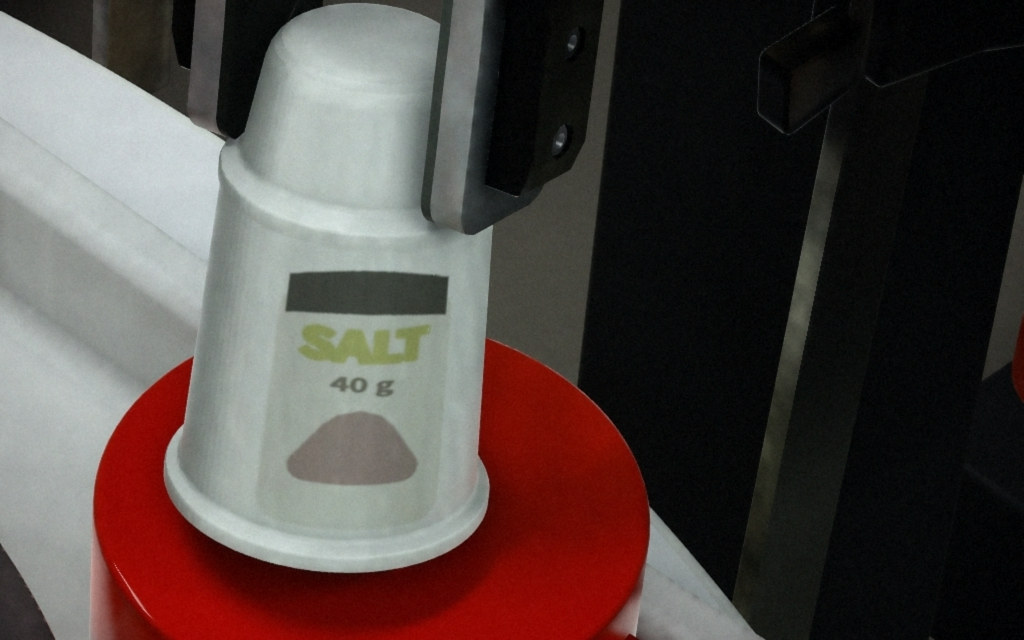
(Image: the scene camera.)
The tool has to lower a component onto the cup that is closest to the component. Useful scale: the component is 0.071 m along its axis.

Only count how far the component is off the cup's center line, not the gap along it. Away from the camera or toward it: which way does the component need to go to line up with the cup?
away
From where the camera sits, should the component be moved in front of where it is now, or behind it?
behind
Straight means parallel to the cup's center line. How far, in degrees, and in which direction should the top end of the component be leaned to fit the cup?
2.2° to the left
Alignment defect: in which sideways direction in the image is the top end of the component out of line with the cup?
Right
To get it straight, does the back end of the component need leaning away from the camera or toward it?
Toward the camera
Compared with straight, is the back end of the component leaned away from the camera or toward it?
Away from the camera
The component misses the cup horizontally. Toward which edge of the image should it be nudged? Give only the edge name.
right
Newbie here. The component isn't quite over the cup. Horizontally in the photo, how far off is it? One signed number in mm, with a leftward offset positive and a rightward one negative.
+6.9 mm
